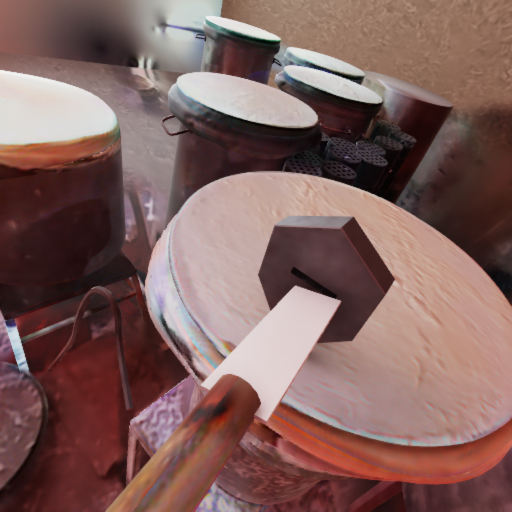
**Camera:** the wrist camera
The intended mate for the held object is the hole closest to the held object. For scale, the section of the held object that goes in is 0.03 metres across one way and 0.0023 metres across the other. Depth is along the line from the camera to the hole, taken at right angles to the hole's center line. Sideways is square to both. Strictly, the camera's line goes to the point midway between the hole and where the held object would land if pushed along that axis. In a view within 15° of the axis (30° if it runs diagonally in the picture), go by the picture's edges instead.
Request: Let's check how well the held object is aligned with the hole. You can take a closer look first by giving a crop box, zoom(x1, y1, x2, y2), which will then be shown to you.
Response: zoom(160, 200, 400, 440)
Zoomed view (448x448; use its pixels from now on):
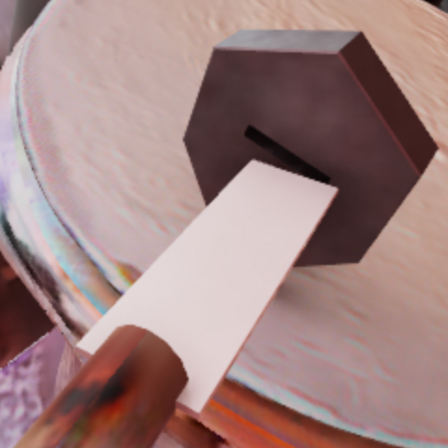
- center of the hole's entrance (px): [285, 156]
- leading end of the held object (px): [293, 176]
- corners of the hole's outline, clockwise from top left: [248, 123], [331, 178], [324, 189], [243, 135]
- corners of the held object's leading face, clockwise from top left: [251, 159], [338, 188], [337, 193], [251, 164]
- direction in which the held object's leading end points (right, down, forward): [0.49, -0.36, 0.79]
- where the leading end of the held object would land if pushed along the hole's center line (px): [303, 164]
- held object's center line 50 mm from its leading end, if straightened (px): [210, 266]
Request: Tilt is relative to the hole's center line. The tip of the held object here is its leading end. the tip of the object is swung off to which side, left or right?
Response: left
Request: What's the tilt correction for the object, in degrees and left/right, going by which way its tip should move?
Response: 3° right
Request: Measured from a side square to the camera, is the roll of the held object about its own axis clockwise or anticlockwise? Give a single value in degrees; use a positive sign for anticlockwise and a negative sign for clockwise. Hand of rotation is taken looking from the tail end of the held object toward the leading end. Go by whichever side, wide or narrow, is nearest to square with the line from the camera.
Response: 22
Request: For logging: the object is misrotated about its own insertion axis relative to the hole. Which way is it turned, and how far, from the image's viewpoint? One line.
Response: counterclockwise 15 degrees
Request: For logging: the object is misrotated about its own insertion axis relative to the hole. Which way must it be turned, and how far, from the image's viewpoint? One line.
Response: clockwise 15 degrees
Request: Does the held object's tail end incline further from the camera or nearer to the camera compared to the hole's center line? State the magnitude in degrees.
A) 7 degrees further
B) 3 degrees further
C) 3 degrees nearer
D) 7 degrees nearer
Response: D
